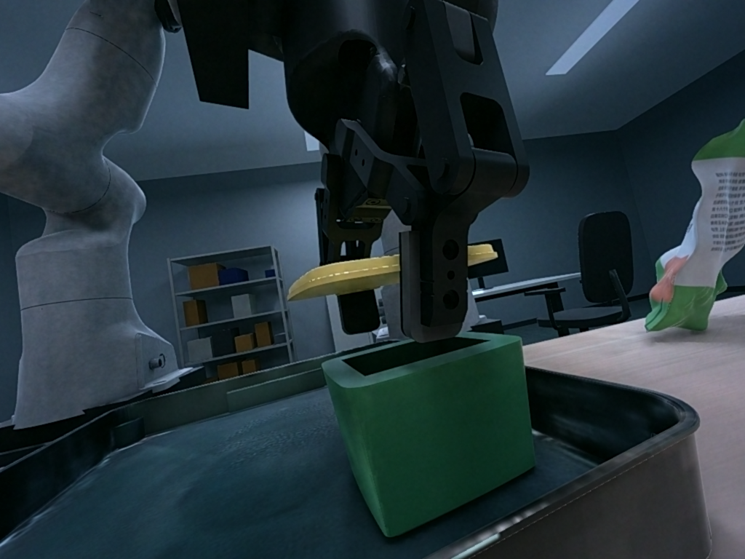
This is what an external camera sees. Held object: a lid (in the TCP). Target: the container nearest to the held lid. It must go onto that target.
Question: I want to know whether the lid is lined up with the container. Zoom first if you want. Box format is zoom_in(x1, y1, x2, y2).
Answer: zoom_in(250, 100, 670, 520)
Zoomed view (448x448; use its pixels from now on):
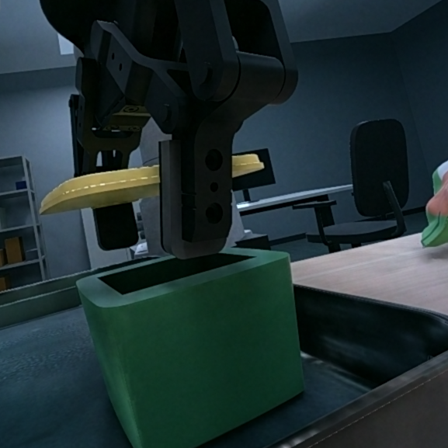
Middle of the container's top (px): (171, 268)
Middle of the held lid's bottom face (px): (143, 196)
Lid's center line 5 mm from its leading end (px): (141, 185)
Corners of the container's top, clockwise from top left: (71, 279), (210, 245), (306, 253), (94, 314)
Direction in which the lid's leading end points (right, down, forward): [0.19, 0.98, -0.08]
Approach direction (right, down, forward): [0.19, 0.98, -0.07]
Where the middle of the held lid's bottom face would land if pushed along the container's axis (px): (158, 272)
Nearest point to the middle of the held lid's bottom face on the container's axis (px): (157, 193)
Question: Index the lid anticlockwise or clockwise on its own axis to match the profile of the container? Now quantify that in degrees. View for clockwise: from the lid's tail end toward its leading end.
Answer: 7.8° clockwise
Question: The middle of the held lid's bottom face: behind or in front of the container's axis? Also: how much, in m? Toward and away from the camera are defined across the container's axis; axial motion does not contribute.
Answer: Can't tell exactly from this view: probably between 0.0080 m in front and 0.0020 m behind. A closer look or another angle would help.
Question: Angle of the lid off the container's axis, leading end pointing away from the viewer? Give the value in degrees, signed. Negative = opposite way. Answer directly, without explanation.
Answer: -0.3
